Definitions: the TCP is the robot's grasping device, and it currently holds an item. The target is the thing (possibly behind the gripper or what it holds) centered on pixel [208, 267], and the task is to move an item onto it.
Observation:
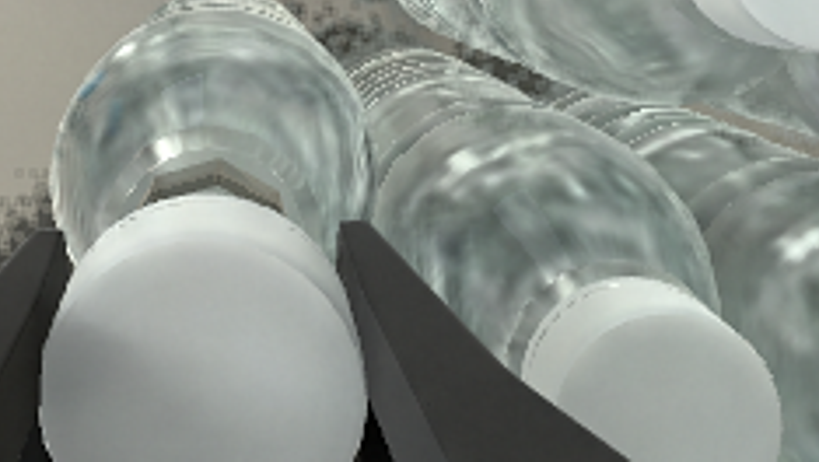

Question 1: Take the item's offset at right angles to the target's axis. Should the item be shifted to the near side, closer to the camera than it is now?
No
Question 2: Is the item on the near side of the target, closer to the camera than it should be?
Yes
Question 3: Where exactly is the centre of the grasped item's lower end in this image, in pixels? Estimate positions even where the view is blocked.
(205, 339)
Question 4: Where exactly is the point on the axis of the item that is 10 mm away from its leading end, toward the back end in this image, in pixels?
(202, 381)
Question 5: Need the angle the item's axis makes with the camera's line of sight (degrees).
21°
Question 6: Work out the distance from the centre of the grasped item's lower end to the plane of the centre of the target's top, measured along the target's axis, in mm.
30.1 mm
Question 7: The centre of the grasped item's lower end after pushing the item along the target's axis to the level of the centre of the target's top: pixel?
(211, 254)
